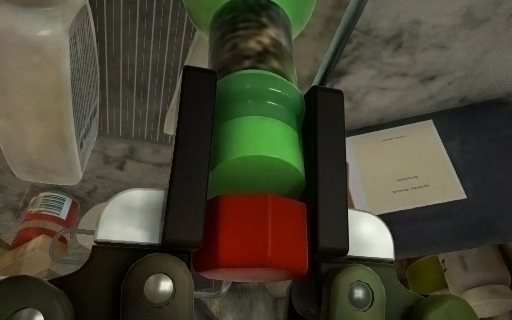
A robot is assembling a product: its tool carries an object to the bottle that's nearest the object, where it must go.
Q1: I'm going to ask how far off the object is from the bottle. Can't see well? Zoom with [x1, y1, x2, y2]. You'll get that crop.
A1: [130, 110, 340, 320]
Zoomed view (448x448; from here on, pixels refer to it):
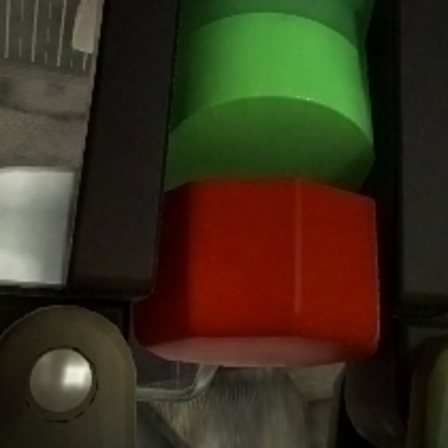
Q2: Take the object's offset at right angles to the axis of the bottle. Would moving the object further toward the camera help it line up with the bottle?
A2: Yes
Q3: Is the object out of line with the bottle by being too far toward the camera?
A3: No
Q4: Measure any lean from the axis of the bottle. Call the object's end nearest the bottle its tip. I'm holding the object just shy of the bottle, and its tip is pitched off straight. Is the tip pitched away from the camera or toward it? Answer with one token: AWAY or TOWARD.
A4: TOWARD
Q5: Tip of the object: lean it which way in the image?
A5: Left
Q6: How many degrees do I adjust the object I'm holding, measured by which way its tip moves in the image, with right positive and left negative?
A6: -2°
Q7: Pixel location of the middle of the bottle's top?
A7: [266, 167]
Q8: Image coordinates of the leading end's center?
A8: [260, 215]
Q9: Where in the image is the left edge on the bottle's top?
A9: [157, 169]
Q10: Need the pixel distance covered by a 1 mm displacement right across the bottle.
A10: 9.9
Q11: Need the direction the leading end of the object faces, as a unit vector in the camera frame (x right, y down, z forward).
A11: [0.01, -0.92, 0.40]
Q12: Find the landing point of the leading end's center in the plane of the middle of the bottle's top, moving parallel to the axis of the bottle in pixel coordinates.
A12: [260, 182]
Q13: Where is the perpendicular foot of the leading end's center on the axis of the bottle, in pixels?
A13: [267, 200]
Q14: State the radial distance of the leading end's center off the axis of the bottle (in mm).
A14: 3
